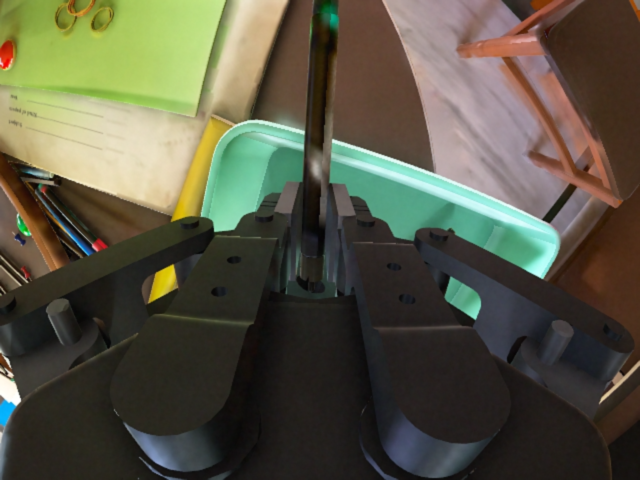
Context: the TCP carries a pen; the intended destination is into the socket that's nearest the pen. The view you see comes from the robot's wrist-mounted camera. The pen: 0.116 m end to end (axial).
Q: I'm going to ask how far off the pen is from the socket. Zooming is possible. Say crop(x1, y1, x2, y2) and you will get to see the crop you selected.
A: crop(240, 230, 370, 360)
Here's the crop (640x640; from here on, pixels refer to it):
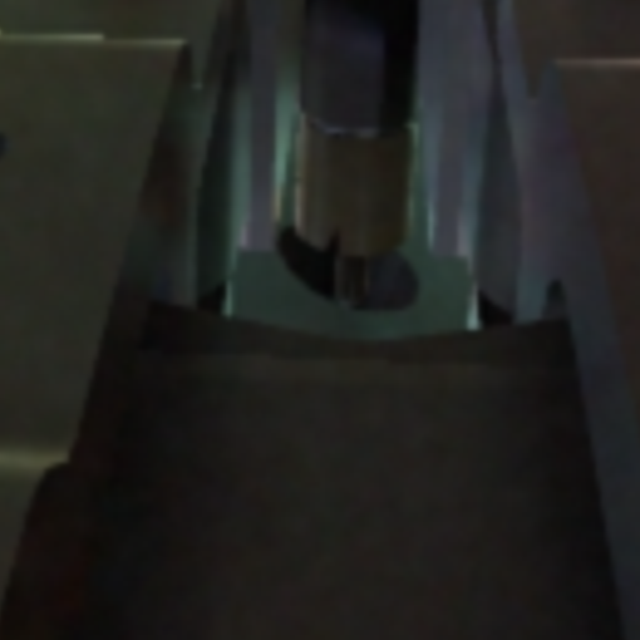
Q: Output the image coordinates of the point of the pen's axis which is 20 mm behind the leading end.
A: [360, 89]
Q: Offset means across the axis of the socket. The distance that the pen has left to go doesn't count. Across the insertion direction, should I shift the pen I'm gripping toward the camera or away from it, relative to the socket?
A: I should shift it away from the camera.
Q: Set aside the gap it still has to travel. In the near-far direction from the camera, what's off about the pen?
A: It's too near the camera.
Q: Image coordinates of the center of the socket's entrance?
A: [348, 265]
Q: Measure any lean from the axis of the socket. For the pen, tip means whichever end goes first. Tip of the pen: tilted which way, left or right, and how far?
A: 16° to the right
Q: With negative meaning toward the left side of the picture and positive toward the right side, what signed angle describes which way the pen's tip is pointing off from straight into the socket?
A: +16°
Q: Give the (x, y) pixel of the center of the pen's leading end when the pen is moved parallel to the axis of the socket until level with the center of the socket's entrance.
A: [347, 311]
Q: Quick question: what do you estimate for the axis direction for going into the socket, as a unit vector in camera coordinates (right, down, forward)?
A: [-0.32, 0.85, 0.42]
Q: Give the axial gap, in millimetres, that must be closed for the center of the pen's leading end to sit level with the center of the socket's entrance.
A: 1 mm
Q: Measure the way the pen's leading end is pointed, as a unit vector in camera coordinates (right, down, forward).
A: [-0.05, 0.93, 0.36]
